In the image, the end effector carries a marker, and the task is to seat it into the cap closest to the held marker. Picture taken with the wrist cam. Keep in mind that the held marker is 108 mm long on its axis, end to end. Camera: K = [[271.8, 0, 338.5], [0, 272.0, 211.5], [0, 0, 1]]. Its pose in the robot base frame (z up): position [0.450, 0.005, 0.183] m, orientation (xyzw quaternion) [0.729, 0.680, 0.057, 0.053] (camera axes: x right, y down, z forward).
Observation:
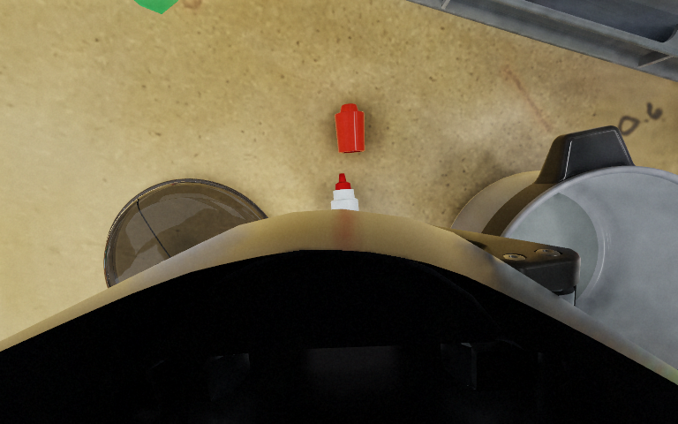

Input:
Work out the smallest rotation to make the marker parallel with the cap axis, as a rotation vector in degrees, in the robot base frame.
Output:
[0, 9, -1]
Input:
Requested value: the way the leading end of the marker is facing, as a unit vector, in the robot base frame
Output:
[-0.99, -0.02, -0.15]
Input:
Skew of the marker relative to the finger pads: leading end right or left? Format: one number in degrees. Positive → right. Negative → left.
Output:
-1
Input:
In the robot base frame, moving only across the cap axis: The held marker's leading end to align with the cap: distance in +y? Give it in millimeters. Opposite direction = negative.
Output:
+7
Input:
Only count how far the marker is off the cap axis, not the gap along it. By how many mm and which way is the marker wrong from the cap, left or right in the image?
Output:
7 mm left
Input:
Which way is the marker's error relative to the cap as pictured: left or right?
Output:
Left
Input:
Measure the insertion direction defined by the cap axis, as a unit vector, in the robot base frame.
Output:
[-1.00, 0.00, 0.00]
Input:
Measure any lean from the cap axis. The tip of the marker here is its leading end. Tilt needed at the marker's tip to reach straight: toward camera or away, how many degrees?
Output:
Toward, 8°
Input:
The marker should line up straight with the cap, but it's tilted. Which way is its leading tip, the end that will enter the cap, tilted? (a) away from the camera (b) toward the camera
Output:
a
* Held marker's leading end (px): [341, 173]
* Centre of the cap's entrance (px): [351, 151]
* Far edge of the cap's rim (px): [351, 152]
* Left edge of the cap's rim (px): [340, 152]
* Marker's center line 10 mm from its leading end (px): [343, 190]
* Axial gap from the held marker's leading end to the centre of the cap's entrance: 13 mm
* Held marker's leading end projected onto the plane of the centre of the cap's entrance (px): [340, 151]
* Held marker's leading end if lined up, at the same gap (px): [352, 172]
